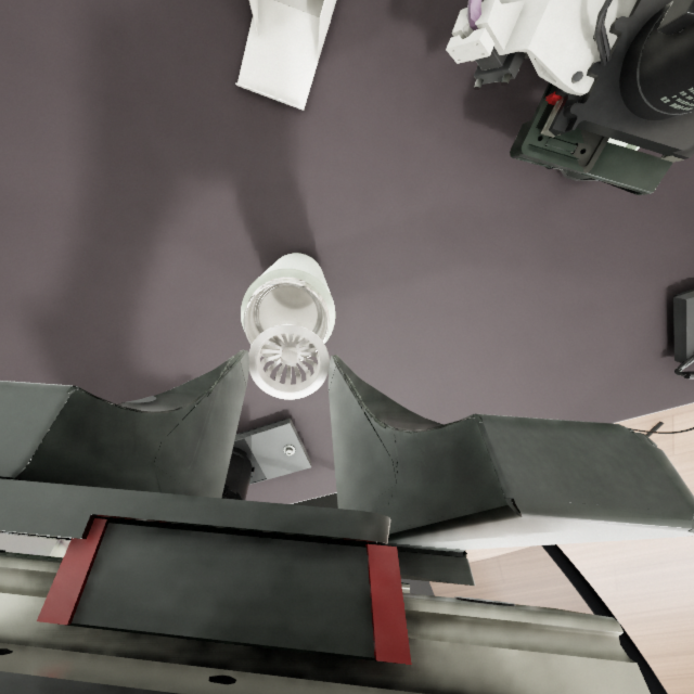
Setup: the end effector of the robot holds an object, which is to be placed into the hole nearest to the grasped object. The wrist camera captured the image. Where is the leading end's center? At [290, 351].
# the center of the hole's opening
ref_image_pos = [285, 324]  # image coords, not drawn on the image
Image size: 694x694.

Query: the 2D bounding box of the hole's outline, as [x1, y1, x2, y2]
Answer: [245, 283, 326, 361]
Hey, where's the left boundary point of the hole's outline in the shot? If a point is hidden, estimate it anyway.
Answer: [245, 316]
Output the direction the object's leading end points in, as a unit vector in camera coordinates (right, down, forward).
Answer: [0.08, -0.35, 0.93]
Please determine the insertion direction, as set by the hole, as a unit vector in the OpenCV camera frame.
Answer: [0.08, -0.34, 0.94]
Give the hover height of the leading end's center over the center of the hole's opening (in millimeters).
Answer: 9.3 mm
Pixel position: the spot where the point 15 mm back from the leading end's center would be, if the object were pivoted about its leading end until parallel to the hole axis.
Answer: [288, 362]
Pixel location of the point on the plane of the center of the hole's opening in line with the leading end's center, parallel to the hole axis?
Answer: [290, 345]
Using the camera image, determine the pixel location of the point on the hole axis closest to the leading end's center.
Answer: [284, 329]
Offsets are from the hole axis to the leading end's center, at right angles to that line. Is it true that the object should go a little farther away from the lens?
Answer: No
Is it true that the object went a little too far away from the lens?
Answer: Yes
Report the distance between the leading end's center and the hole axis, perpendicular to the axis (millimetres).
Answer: 13.6 mm
